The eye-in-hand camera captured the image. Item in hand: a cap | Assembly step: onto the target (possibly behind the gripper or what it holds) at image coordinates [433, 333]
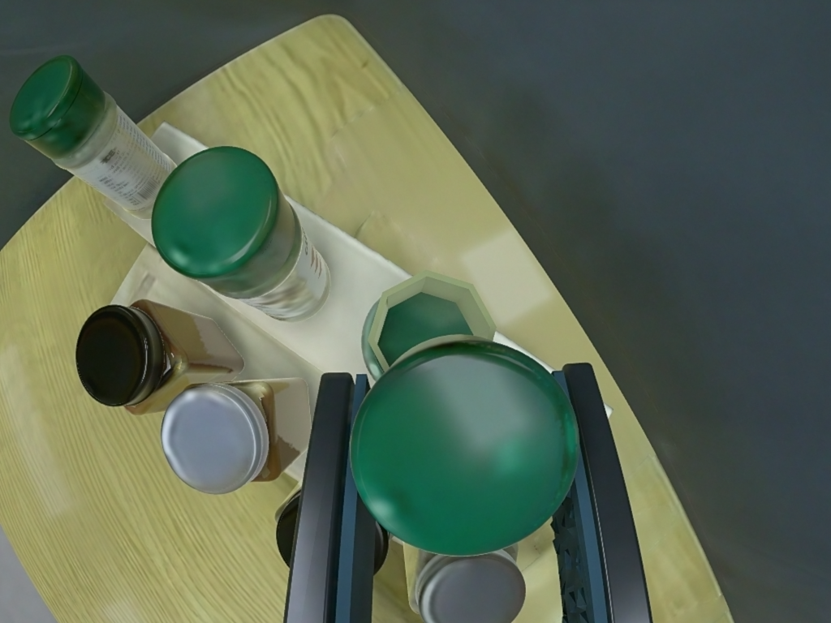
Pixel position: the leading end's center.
(458, 421)
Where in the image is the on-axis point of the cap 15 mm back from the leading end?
(463, 444)
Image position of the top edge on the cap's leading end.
(458, 334)
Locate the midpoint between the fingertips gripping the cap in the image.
(457, 399)
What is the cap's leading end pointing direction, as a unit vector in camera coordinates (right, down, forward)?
[0.04, 0.00, 1.00]
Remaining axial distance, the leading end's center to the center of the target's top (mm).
Unclear when looking along the axis: about 6 to 17 mm. A side view would settle it.
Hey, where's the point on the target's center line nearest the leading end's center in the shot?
(437, 329)
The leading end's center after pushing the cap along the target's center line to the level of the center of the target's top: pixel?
(451, 415)
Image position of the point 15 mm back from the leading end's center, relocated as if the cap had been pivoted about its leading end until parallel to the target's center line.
(472, 431)
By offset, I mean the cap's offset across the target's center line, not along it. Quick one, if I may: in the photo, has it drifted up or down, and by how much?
Down, 18.2 mm
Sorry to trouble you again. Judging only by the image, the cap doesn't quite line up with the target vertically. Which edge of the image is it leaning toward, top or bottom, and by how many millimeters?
Bottom, 18.2 mm
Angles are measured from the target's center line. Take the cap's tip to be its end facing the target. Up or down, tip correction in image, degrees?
Down 8°
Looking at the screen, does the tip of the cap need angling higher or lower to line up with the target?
Lower
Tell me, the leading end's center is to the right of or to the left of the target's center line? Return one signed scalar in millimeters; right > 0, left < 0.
4.0
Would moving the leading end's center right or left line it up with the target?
left
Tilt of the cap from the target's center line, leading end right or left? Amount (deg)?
5° right
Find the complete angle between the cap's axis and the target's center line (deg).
10
